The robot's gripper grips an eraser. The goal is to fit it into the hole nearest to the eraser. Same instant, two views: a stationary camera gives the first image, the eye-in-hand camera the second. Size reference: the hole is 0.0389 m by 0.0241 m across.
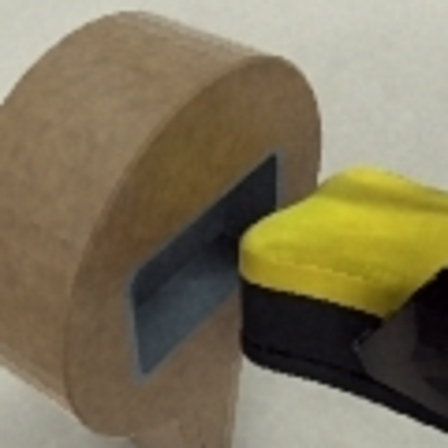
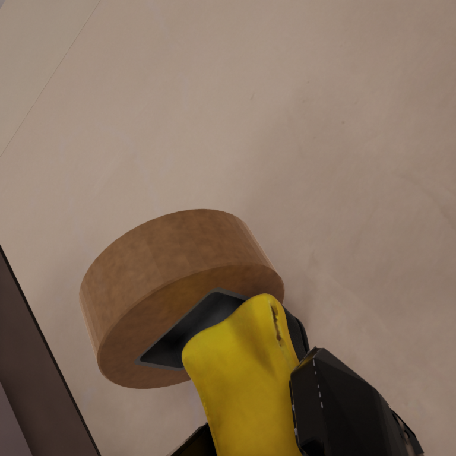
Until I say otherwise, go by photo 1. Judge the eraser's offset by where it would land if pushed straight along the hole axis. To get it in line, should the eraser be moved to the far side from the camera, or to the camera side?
To the camera side, 11 mm.

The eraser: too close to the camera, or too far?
Too far

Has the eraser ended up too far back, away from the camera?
Yes

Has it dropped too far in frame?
No

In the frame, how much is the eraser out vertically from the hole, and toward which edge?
7 mm, toward the top edge

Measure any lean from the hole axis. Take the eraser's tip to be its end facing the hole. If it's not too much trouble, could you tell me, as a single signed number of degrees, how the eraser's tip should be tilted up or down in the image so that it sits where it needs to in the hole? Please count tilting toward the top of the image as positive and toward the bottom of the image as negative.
+7°

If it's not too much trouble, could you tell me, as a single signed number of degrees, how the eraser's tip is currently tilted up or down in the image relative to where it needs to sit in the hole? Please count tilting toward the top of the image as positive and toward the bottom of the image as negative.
-7°

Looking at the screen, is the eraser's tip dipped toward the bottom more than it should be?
Yes

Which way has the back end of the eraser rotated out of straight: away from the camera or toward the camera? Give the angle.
Toward the camera, 9°

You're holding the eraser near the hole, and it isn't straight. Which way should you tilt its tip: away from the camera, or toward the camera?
toward

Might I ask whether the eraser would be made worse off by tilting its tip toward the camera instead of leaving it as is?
No

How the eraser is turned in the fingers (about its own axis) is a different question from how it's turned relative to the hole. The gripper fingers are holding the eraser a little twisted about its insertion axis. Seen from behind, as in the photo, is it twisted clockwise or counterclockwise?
Clockwise

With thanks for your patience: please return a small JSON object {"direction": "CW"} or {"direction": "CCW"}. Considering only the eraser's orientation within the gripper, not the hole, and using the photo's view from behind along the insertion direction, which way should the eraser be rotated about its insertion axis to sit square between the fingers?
{"direction": "CCW"}

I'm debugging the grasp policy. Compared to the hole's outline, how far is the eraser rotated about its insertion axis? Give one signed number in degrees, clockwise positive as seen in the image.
11°
